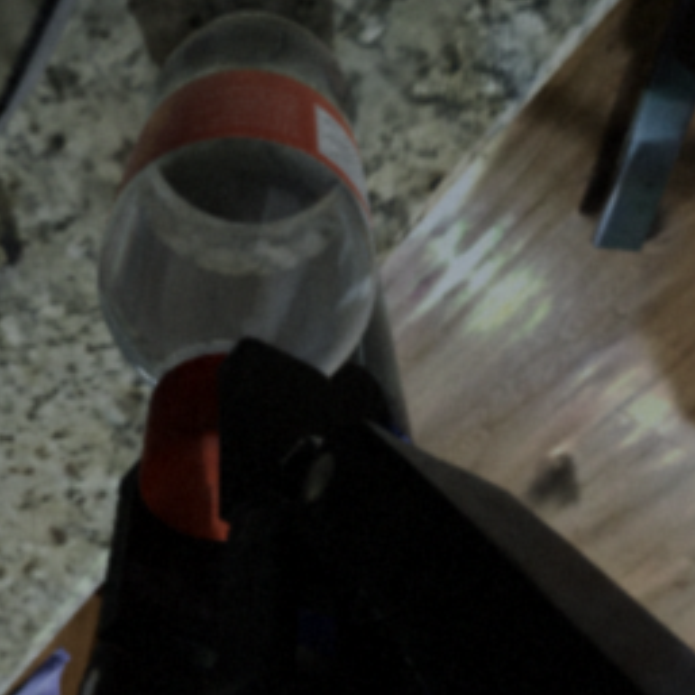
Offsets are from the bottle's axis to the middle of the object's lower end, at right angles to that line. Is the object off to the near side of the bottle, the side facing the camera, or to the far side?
near

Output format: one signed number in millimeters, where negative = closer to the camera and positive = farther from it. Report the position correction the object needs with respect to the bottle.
2.1

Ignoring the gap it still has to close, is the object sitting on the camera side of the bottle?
Yes
